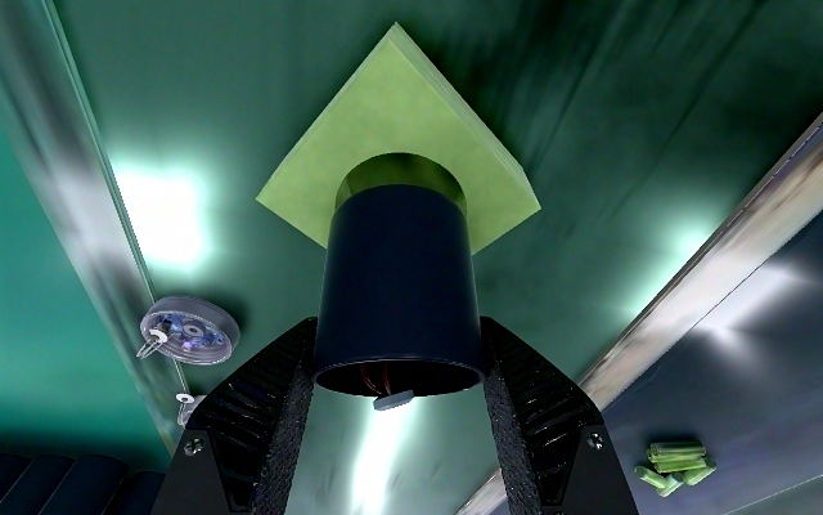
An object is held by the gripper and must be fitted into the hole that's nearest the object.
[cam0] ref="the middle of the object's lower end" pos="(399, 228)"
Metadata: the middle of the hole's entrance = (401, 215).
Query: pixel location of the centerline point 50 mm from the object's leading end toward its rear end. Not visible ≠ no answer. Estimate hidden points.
(399, 332)

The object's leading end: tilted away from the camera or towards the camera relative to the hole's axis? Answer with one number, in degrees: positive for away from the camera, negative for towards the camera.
-19

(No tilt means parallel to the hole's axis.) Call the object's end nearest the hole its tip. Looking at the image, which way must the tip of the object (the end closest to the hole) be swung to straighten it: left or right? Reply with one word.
right

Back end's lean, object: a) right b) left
a

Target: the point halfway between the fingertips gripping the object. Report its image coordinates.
(399, 309)

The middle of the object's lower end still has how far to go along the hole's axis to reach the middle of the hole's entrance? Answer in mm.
10.2 mm

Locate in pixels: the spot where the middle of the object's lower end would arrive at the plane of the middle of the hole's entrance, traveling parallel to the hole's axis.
(400, 216)

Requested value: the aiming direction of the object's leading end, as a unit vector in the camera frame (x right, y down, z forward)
[-0.02, -0.86, 0.52]

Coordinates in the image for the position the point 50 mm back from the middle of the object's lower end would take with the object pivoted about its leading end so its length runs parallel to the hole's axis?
(391, 309)
